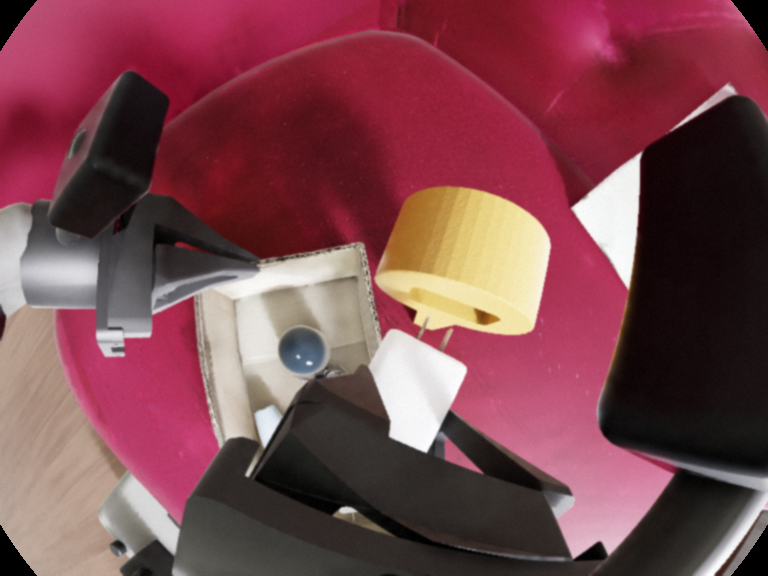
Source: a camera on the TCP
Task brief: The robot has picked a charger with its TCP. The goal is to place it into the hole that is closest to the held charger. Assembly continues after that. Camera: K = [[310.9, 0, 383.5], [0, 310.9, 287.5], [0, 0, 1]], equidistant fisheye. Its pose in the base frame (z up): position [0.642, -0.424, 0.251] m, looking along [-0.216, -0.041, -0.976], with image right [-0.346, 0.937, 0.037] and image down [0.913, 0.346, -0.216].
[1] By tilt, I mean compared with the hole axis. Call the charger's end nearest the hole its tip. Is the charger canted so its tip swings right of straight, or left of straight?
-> Right
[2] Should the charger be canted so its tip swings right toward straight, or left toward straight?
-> Left
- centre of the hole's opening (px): (452, 307)
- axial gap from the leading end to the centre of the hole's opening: 9.6 mm
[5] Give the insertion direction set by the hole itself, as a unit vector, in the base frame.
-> [-1.00, 0.00, 0.00]
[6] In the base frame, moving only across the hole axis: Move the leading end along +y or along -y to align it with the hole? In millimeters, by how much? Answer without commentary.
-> +y, 3.6 mm
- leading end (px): (439, 323)
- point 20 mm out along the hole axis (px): (439, 345)
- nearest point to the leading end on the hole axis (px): (446, 326)
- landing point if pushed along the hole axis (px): (445, 305)
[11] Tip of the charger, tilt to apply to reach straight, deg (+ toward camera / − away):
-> 9°
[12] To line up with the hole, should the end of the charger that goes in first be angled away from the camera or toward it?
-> toward
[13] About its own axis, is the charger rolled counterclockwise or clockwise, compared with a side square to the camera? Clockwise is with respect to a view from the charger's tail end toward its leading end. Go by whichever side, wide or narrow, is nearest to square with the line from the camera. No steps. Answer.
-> clockwise
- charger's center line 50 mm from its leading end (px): (392, 415)
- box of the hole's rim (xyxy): [406, 284, 505, 326]
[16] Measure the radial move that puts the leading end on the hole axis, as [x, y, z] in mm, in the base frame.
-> [0.0, 3.6, 0.4]
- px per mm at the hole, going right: 2.0
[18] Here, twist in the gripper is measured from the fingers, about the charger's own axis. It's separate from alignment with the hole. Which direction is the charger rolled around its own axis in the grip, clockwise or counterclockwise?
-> counterclockwise
